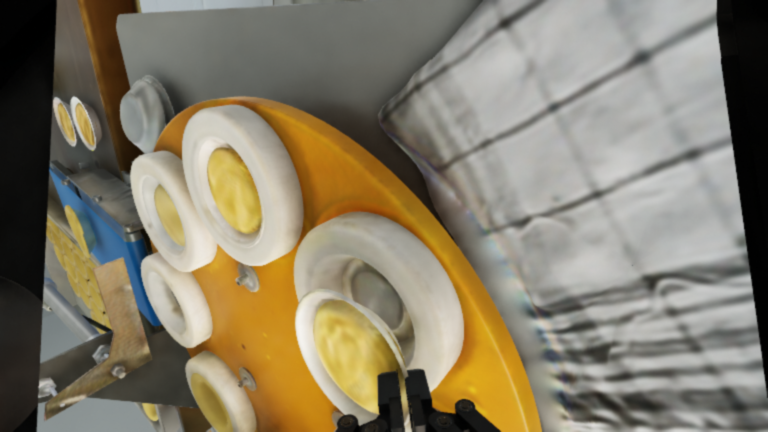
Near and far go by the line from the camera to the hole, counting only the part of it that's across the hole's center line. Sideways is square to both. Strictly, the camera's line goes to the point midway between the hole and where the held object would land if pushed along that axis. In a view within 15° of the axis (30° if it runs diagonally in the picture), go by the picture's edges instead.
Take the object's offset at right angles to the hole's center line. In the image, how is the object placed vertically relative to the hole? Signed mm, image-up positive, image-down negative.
-14 mm

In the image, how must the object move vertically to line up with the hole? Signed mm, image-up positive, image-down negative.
+14 mm

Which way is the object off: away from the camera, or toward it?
toward

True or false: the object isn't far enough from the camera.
True
